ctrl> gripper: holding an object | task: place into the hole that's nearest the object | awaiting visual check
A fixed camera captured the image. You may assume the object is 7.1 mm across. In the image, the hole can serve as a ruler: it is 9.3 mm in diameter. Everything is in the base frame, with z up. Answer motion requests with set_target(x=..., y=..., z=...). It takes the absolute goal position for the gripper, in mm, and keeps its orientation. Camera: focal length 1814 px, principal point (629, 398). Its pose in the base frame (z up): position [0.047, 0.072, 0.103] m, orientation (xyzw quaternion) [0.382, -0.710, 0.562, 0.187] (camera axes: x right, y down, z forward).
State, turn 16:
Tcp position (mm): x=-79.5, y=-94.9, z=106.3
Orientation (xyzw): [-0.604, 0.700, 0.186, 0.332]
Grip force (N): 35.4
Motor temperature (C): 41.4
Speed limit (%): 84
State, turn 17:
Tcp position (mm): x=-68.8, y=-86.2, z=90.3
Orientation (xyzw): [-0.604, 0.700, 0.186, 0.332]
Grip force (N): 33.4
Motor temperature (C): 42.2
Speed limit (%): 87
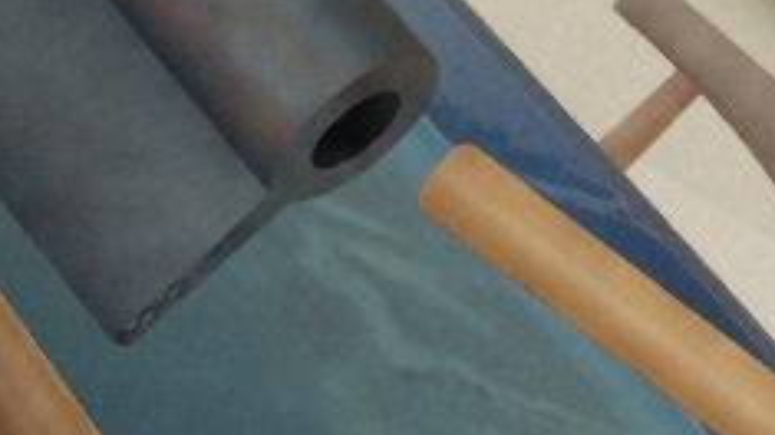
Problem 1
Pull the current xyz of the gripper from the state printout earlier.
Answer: x=-68.8, y=-86.2, z=90.3
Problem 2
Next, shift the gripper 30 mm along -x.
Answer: set_target(x=-98.8, y=-86.2, z=90.3)
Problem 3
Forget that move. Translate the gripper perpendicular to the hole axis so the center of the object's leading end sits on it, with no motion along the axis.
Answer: set_target(x=-68.8, y=-84.3, z=87.6)
